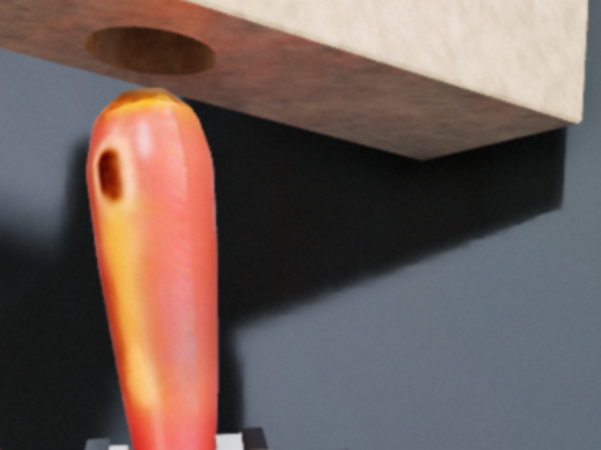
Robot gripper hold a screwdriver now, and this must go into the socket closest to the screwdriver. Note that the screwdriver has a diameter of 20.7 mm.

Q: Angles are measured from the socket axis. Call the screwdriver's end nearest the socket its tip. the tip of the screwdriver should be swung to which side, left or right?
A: right

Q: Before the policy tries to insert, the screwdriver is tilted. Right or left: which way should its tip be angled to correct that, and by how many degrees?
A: Right, 12 degrees

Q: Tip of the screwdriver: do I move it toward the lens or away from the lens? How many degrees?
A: Away from the lens, 7°
